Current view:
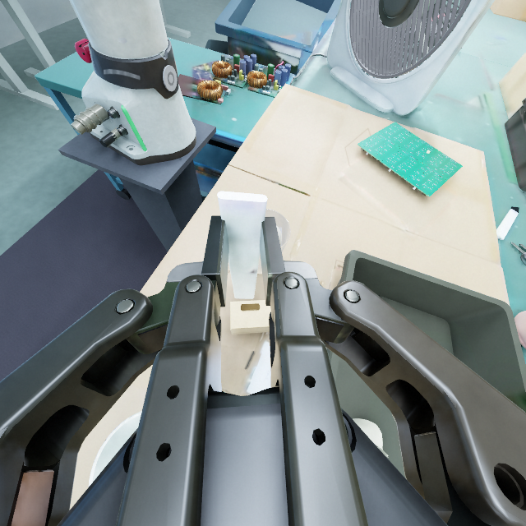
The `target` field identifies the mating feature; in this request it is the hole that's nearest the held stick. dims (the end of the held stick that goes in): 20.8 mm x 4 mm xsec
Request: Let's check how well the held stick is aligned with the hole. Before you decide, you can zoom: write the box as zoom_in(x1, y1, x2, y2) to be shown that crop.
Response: zoom_in(200, 240, 300, 340)
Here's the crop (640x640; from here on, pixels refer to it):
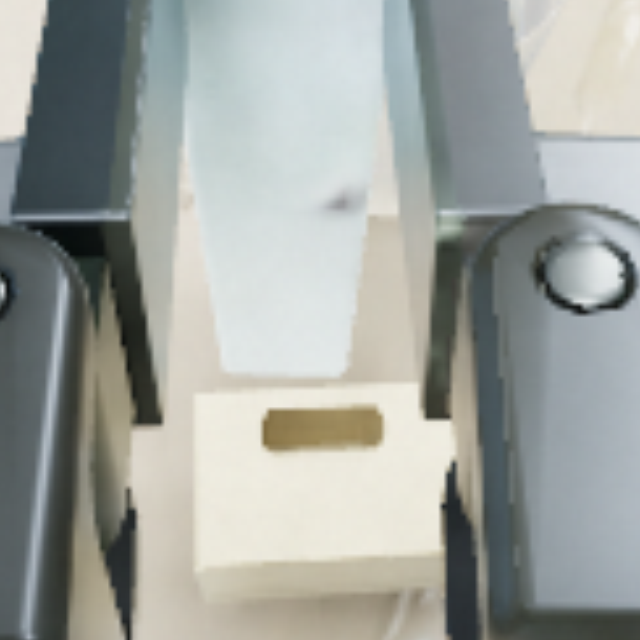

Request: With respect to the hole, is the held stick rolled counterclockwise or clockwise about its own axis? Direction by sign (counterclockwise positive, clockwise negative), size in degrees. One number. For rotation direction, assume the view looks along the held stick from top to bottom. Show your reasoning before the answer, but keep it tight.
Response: Across its bottom, its midline runs from [223, 363] to [345, 364]
Matched to the hole, that would run from [223, 367] to [345, 360]
So it's rolled about 3° clockwise
=> -3

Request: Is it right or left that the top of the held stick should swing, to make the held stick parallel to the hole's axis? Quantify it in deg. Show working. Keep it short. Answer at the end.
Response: Bottom at [284, 364]
50 mm back along its center line: [286, 261]
If it were straight, that would be at [292, 256]
The difference has a component of 5.6 px left
At about 7.62 px/mm, that's 5.6 / 7.62 = 0.7 mm
Its top leans asin(0.7 / 50) = 1° that way, so its bottom points right
=> Right, 1°

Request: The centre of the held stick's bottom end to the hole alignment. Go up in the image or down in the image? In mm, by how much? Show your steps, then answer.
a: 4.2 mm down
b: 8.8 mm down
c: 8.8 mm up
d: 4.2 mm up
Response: Bottom at [284, 364], hole at [323, 429]
Gap along the axis ≈ 61.4 mm
Pushed straight in, it lands at [278, 448]
Its miss has a component of 19.9 px down in the image
Scale that way ≈ 4.79 px/mm
Offset = 19.9 / 4.79 = 4.2 mm
=> d

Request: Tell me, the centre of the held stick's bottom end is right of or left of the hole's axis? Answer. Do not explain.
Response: Left

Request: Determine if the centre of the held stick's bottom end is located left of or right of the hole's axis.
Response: Left

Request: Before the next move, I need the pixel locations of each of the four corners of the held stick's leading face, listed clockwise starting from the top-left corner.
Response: [223, 352], [345, 352], [345, 375], [222, 375]

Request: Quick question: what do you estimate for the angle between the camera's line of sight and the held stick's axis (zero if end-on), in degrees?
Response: 15°

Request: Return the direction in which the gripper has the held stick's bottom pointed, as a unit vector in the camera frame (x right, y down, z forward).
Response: [-0.09, 0.42, 0.90]

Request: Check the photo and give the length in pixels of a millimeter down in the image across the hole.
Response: 4.8
